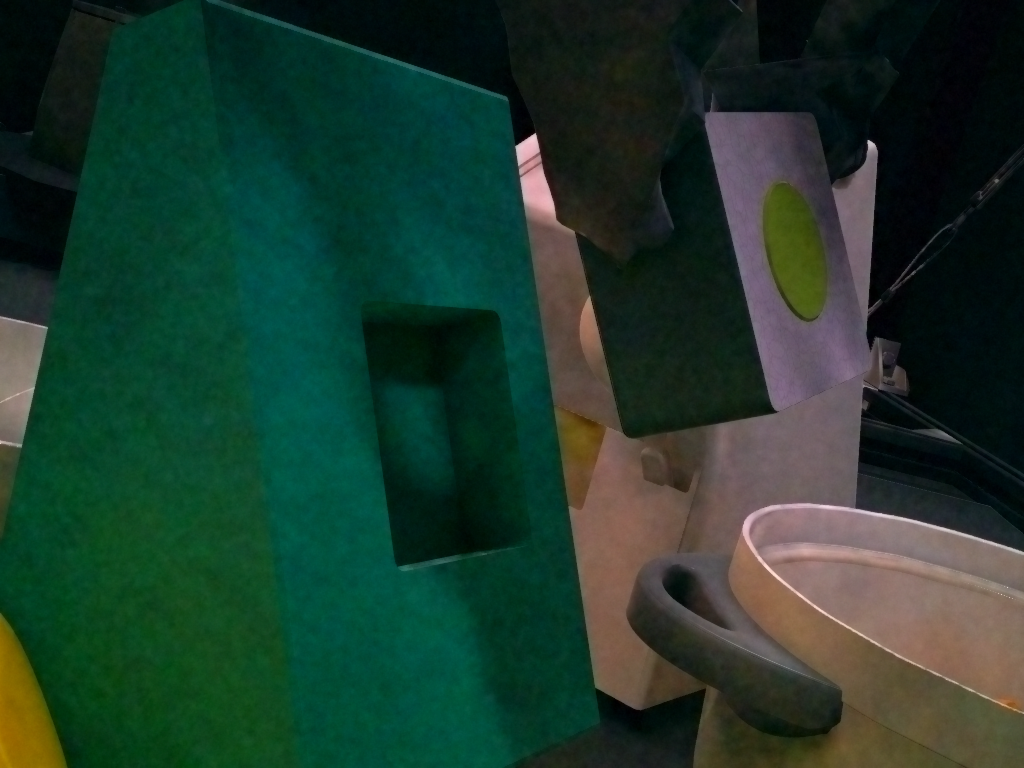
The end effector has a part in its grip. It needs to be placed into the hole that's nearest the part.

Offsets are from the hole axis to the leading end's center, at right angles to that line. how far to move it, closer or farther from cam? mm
closer, 3 mm
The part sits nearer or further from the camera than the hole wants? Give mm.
Further, 3 mm.
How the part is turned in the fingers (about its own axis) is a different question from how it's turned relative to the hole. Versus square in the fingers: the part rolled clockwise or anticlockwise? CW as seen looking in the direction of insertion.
Anticlockwise
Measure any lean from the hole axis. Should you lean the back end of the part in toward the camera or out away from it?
away
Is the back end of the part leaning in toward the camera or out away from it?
toward
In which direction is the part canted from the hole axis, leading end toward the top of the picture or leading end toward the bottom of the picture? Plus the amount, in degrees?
Down, 1°
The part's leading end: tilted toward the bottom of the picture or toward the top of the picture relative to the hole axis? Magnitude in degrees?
Down, 1°
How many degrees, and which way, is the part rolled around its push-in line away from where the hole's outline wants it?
8° counterclockwise.
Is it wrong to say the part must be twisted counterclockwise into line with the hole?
Yes
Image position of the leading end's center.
(654, 286)
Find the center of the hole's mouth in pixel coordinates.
(452, 430)
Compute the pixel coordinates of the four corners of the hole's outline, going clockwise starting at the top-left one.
(358, 299), (499, 310), (533, 544), (396, 572)
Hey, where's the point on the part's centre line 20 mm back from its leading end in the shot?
(787, 253)
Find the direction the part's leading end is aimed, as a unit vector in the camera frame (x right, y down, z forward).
[-0.81, 0.18, 0.56]
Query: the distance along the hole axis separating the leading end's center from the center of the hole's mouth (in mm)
35 mm
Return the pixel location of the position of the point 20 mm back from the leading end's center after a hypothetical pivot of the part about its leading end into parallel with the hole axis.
(792, 255)
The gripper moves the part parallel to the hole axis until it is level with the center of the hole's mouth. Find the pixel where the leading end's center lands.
(444, 332)
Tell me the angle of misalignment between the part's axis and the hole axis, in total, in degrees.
4°
